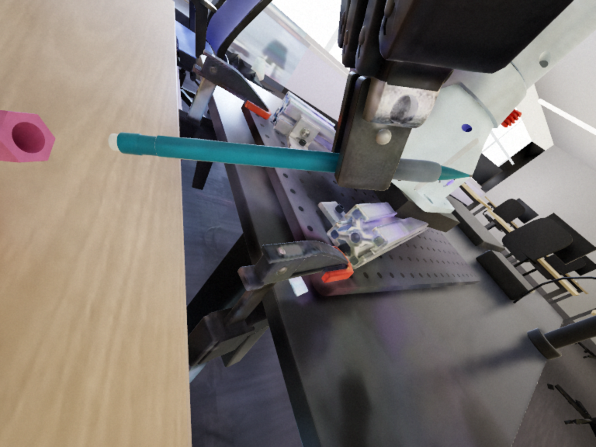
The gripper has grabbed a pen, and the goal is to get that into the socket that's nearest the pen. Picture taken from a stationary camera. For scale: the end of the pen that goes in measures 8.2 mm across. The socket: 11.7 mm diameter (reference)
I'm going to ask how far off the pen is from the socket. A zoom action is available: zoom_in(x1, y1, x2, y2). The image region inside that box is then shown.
zoom_in(0, 0, 280, 280)
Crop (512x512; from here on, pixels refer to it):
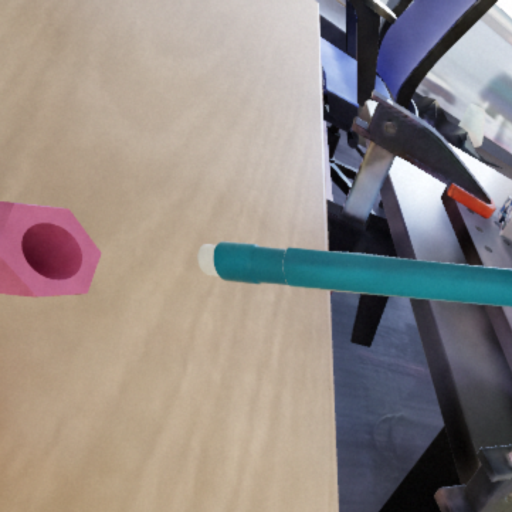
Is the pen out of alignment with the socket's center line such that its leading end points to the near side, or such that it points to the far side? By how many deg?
near side, 8°
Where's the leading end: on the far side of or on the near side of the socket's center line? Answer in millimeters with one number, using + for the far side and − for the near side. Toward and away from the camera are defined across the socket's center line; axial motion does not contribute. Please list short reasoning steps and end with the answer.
Leading end at (205, 259), socket at (53, 252)
Gap along the axis ≈ 34.1 mm
Pushed straight in, it lands at (51, 244)
Its miss has a component of 1.6 px to the near side
Scale that way ≈ 5.19 px/mm
Offset = 1.6 / 5.19 = 0.3 mm
Answer: -0.3
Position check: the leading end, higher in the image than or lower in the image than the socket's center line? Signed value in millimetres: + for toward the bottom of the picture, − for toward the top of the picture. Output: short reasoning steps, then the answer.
Leading end at (205, 259), socket at (53, 252)
Gap along the axis ≈ 34.1 mm
Pushed straight in, it lands at (51, 244)
Its miss has a component of 7.6 px toward the top of the picture
Scale that way ≈ 4.96 px/mm
Offset = 7.6 / 4.96 = 1.5 mm
Answer: -1.5
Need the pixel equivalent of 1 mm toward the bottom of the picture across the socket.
4.9
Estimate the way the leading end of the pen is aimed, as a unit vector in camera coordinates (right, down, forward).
[-0.99, -0.07, -0.11]
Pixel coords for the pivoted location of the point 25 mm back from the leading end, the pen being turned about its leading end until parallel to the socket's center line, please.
(321, 271)
